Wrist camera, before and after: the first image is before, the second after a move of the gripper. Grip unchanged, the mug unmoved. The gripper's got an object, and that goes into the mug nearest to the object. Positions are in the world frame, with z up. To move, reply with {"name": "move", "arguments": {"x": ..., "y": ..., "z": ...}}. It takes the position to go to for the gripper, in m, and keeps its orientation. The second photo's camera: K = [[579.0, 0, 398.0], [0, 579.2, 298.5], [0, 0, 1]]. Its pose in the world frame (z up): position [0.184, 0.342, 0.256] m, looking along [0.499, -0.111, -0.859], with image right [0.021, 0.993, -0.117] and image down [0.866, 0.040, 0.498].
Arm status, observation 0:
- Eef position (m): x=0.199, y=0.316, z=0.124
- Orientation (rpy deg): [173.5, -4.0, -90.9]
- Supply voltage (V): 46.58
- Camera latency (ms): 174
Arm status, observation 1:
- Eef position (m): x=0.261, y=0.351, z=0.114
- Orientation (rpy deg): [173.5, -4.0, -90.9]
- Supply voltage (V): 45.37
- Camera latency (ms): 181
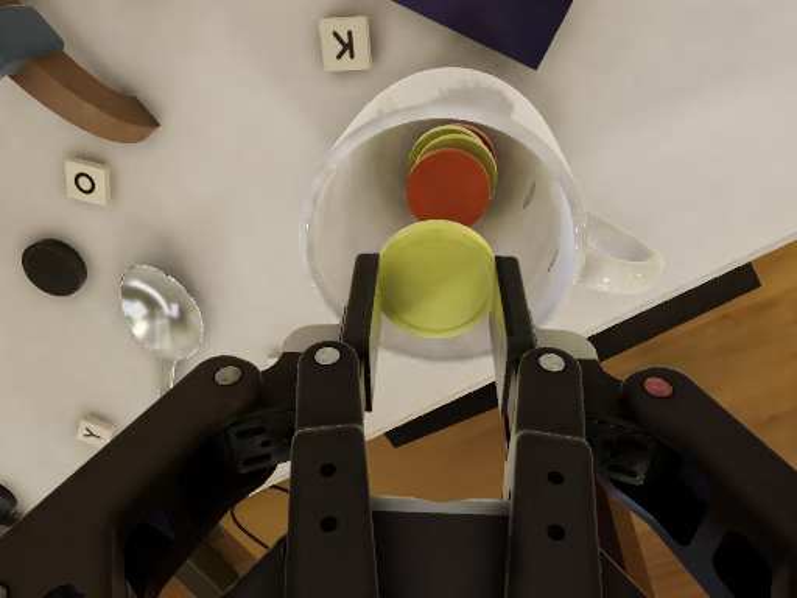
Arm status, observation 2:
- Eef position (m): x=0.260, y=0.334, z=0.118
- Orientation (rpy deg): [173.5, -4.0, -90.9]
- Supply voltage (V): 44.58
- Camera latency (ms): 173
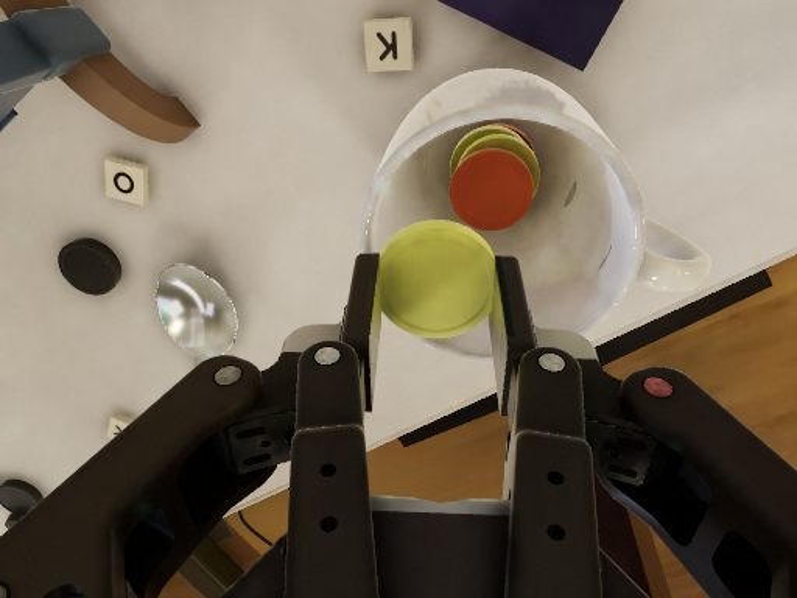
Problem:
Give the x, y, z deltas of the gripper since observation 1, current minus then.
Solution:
x=-0.001, y=-0.017, z=0.004
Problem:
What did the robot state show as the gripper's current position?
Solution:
x=0.260, y=0.334, z=0.118
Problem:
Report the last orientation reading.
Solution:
[173.5, -4.0, -90.9]
